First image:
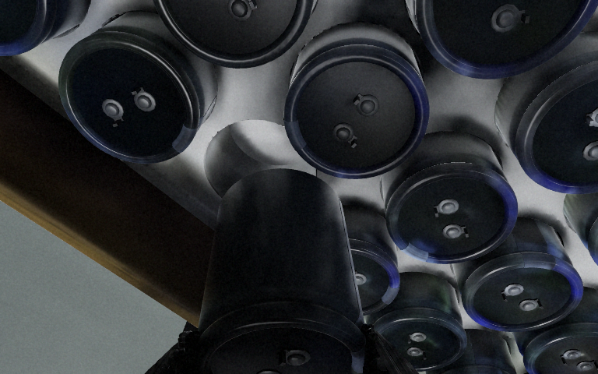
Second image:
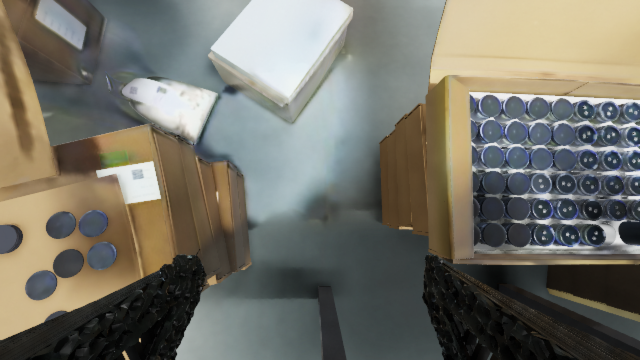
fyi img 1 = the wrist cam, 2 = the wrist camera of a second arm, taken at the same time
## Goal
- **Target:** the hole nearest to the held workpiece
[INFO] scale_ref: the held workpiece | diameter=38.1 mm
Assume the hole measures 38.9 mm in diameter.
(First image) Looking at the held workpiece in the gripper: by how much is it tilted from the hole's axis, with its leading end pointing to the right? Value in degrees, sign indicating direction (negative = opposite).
-8
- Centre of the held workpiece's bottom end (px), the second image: x=626, y=232
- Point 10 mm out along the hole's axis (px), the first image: x=254, y=188
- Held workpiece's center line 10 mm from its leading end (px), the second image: x=635, y=232
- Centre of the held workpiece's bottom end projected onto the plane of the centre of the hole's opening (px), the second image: x=609, y=230
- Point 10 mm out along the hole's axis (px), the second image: x=613, y=235
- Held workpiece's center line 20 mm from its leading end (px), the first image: x=281, y=265
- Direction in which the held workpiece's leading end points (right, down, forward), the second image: [-0.15, 0.16, 0.98]
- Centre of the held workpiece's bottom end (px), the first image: x=281, y=216
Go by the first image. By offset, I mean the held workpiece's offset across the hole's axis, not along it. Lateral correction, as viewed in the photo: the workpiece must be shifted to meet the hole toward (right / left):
Left
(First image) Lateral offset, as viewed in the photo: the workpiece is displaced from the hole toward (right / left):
Right
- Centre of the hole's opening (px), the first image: x=259, y=171
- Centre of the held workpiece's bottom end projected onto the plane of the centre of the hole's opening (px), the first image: x=289, y=177
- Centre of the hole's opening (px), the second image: x=605, y=234
